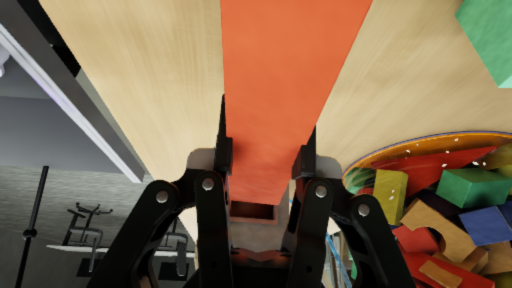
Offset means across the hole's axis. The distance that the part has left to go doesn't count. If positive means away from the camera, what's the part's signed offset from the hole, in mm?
+6.0 mm
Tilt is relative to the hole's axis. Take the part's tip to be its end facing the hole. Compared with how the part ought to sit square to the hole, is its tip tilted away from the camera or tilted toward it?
Toward it
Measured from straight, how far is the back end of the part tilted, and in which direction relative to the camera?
3°, away from the camera
